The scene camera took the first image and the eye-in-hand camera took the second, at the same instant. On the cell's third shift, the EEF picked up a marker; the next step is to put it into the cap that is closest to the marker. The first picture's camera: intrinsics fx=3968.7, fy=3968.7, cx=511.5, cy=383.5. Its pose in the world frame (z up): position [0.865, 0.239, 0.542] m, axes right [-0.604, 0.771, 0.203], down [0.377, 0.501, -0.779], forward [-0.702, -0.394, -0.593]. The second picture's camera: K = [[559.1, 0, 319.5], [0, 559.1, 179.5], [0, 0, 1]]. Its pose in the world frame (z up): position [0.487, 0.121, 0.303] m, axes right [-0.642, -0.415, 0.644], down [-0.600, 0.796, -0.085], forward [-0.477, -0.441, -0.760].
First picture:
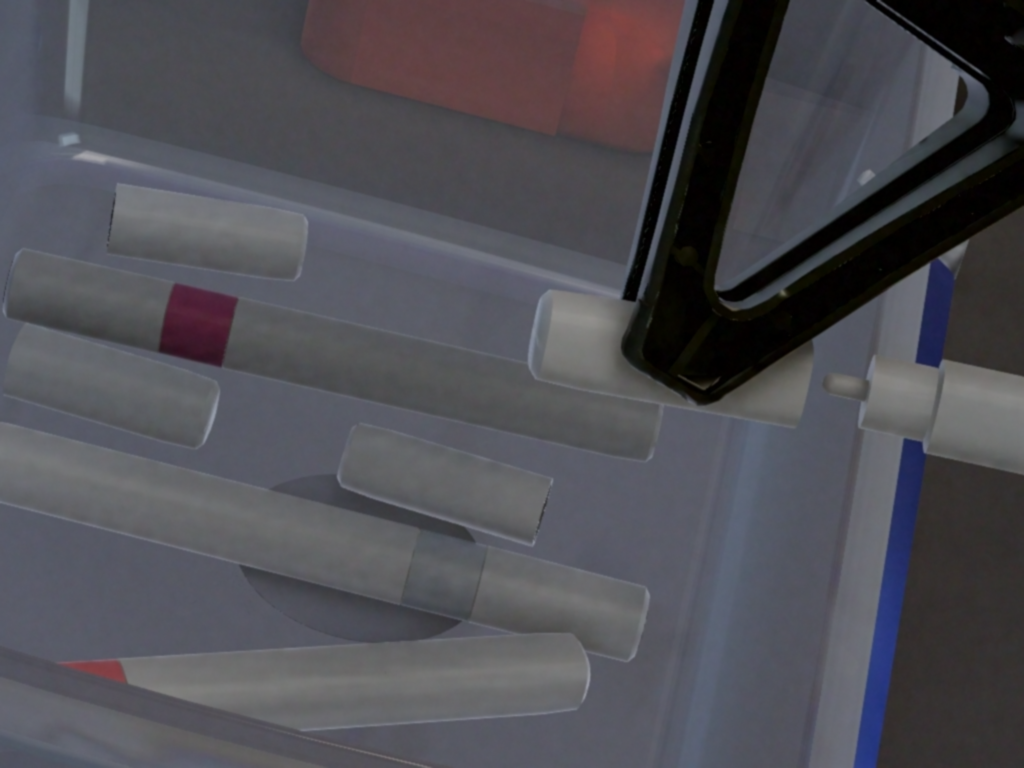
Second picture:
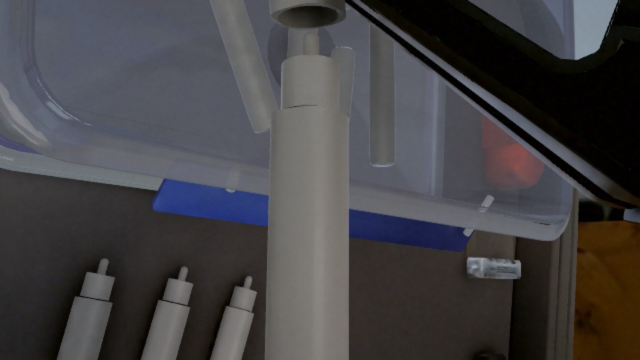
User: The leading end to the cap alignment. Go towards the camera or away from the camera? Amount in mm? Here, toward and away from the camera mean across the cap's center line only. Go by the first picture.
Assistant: 0 mm

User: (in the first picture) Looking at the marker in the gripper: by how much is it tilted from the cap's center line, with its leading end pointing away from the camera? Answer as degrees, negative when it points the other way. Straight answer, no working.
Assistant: 6

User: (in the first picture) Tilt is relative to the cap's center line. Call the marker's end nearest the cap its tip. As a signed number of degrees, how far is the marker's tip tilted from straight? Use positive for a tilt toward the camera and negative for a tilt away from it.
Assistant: -6°

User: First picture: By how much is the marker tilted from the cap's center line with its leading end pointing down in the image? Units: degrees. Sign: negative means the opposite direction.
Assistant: -2

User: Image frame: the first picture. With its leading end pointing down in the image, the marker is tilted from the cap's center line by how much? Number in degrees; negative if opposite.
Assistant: -2
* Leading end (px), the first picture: (822, 381)
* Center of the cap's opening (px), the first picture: (801, 380)
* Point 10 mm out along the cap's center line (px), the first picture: (871, 393)
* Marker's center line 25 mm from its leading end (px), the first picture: (1000, 420)
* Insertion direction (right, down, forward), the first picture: [-0.98, -0.17, -0.11]
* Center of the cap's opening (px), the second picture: (308, 17)
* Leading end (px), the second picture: (311, 32)
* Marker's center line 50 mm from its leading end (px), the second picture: (307, 318)
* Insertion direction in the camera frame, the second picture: [-0.05, -1.00, 0.06]
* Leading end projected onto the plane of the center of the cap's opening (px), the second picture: (310, 16)
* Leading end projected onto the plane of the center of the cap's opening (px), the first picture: (801, 377)
